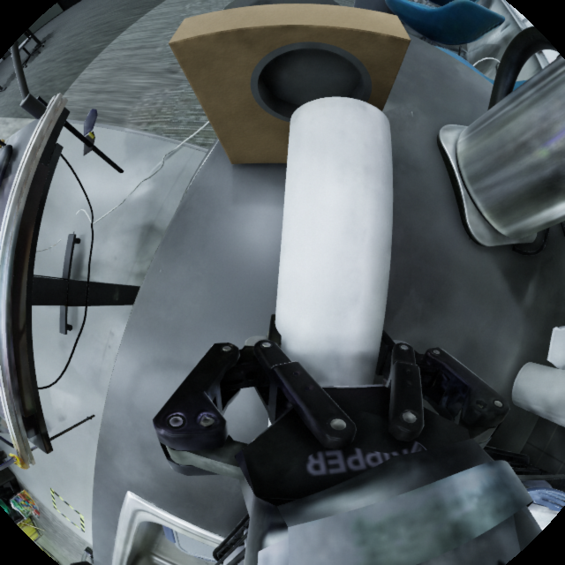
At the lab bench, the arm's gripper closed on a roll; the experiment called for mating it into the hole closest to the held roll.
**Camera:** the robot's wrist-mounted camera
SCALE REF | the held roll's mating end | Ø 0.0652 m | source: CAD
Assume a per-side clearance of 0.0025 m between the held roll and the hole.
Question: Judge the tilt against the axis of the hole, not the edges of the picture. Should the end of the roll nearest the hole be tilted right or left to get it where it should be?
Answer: left
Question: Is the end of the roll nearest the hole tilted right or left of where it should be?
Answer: right
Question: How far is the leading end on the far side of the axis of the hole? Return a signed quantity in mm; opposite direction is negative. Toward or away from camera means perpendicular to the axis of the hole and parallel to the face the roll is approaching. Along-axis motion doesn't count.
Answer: 13.4
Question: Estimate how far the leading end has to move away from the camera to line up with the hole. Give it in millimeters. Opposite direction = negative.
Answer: -13.4
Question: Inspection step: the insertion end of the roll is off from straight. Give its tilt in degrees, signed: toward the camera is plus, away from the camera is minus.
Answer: 8°
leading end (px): (339, 125)
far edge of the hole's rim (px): (314, 121)
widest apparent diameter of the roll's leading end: 99 px
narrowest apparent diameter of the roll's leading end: 51 px
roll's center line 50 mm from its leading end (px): (338, 195)
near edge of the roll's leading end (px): (341, 96)
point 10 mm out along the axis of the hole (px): (310, 99)
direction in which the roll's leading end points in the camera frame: [0.07, -0.99, -0.08]
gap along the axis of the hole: 22.5 mm
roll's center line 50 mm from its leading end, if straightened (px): (342, 192)
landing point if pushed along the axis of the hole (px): (338, 102)
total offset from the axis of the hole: 22.4 mm
